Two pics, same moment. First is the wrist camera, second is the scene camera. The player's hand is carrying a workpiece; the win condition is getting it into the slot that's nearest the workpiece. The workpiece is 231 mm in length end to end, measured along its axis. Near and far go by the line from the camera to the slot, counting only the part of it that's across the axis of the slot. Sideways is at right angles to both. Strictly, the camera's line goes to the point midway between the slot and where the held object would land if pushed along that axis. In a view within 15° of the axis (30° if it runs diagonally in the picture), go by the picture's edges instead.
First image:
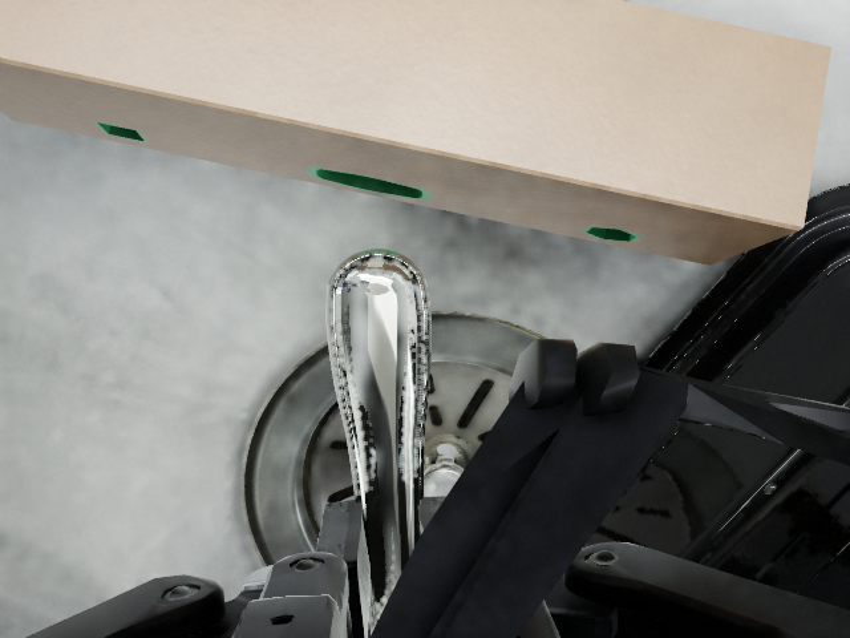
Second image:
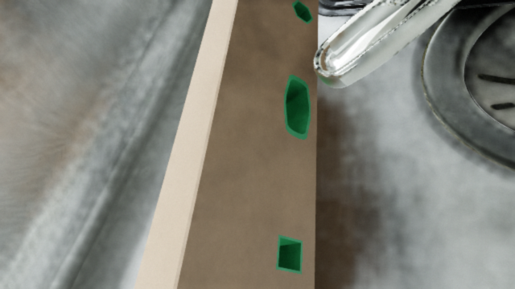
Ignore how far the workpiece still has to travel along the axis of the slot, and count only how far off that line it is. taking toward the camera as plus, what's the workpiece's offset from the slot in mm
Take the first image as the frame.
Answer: +2.8 mm
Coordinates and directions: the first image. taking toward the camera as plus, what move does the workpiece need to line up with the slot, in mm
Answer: -2.8 mm
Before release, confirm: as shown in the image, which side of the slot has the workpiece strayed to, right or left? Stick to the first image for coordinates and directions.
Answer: Right
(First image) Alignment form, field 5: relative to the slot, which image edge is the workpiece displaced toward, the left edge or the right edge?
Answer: Right edge
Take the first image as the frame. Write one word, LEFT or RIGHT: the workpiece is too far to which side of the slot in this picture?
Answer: RIGHT
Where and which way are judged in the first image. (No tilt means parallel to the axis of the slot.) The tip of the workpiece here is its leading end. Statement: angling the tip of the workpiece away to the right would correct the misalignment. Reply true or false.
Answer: true
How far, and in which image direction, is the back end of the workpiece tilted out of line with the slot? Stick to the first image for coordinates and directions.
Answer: 15° to the right
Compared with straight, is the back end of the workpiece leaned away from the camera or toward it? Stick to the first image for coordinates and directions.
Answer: Away from the camera
